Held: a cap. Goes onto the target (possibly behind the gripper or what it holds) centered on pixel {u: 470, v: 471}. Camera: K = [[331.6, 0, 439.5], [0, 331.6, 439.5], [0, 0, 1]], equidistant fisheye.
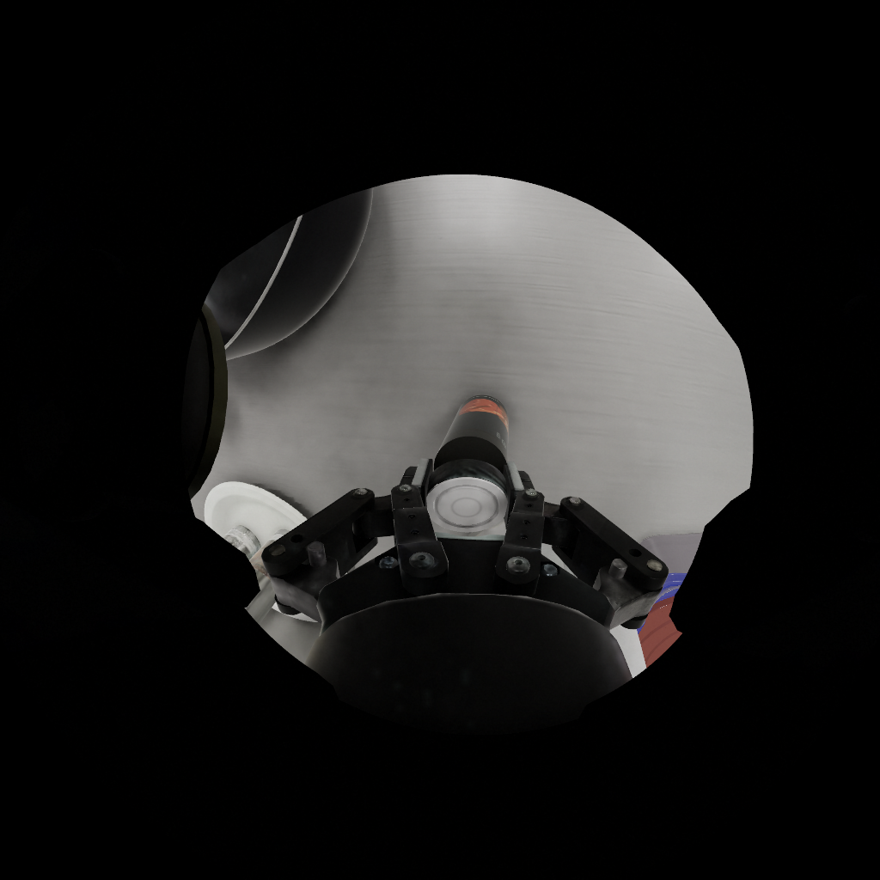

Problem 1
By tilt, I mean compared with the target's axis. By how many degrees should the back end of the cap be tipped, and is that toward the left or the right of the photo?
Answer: 9°, toward the left.
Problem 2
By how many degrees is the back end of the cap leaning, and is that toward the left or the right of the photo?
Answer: 9°, toward the right.
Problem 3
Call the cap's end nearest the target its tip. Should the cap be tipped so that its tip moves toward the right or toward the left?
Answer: Its tip should move toward the right.
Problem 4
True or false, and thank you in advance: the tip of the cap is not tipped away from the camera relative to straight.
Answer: True
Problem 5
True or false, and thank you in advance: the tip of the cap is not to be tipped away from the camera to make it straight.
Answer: False
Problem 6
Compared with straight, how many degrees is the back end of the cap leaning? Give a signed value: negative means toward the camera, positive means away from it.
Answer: +15°
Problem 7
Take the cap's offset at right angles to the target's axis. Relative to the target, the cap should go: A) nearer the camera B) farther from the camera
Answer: A
